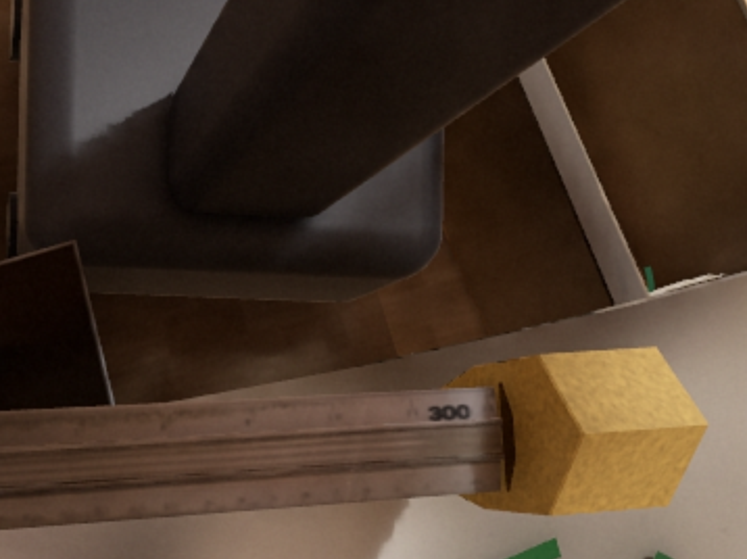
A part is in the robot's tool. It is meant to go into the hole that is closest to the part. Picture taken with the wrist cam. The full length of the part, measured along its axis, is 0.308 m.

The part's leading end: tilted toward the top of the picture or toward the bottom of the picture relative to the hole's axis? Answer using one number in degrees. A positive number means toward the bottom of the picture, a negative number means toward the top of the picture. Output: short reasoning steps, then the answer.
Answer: Leading end at (499, 438)
50 mm back along its center line: (348, 448)
If it were straight, that would be at (340, 450)
The difference has a component of 1.5 px toward the top of the picture
At about 3.42 px/mm, that's 1.5 / 3.42 = 0.4 mm
Its back end leans asin(0.4 / 50) = 0° that way
Answer: 0
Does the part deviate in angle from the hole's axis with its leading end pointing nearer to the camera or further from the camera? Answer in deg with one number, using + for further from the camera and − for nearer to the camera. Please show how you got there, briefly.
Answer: If it were straight, the part would be seen about 52° from end-on
It's seen about 47° from end-on
Its back end leans 52 - 47 = 5° nearer to the camera, so its leading end points further from the camera
Answer: 5
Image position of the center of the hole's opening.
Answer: (508, 436)
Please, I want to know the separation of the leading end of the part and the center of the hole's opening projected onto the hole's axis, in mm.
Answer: 3.3 mm
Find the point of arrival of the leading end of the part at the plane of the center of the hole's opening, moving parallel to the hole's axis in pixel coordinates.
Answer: (509, 438)
